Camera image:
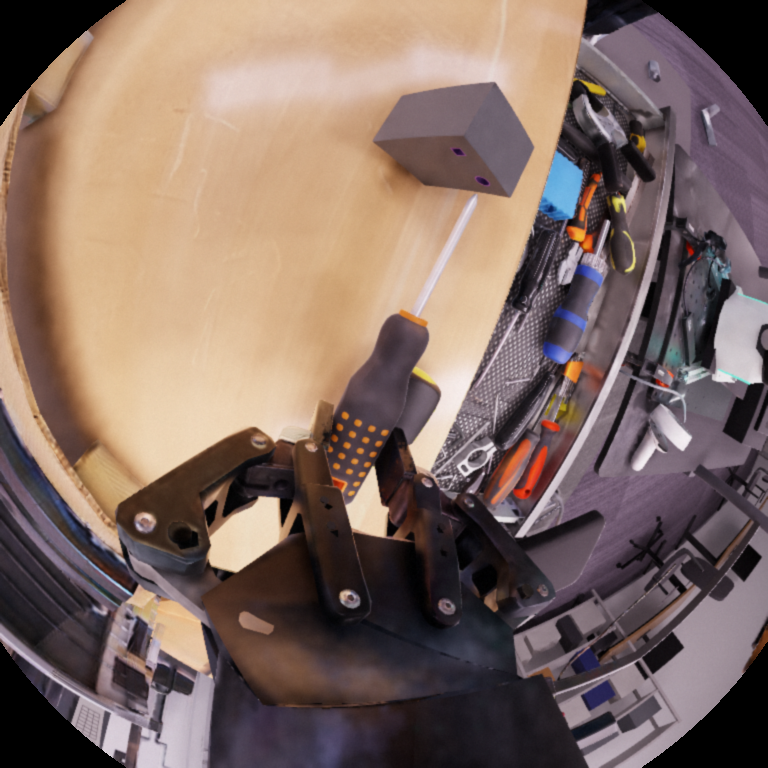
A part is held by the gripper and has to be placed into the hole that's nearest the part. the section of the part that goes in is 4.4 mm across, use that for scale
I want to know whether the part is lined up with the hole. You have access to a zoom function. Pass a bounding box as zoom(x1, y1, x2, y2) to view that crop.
zoom(440, 150, 540, 250)
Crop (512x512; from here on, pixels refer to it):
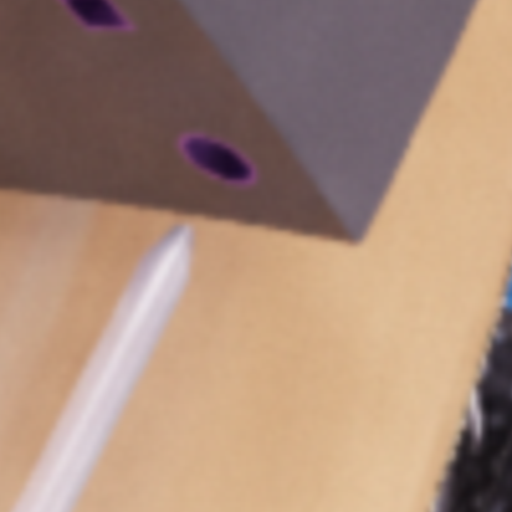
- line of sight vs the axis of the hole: 64°
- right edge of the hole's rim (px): (250, 177)
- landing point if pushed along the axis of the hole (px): (216, 168)
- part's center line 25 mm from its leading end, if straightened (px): (62, 465)
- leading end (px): (185, 227)
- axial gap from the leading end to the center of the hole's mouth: 6.7 mm
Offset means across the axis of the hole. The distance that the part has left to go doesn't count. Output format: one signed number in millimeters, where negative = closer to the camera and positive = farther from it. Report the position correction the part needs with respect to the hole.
-1.7
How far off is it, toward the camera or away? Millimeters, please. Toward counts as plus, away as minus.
-1.7 mm
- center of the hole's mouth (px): (217, 160)
